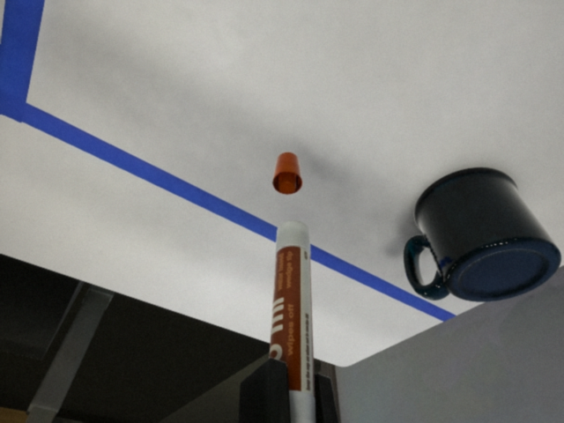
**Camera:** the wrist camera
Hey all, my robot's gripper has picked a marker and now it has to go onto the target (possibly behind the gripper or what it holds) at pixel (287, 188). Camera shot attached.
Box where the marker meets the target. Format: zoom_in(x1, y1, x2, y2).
zoom_in(190, 170, 340, 320)
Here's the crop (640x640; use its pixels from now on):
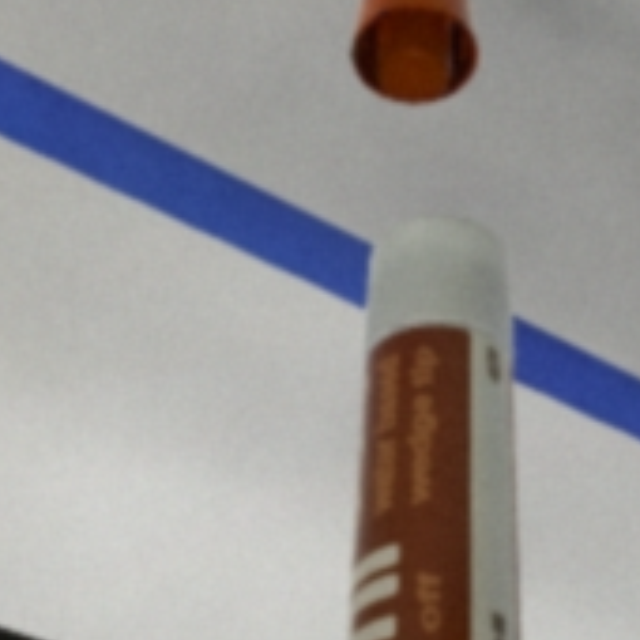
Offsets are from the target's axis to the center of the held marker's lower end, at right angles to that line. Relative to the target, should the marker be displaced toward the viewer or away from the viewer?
Toward the viewer
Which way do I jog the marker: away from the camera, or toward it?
toward
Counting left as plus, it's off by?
-4 mm
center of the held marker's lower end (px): [439, 263]
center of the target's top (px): [414, 79]
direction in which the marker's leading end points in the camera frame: [0.04, -0.69, 0.72]
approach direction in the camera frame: [0.02, -0.69, 0.72]
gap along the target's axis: 33 mm
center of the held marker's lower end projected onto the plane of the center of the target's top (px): [439, 91]
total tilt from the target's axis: 1°
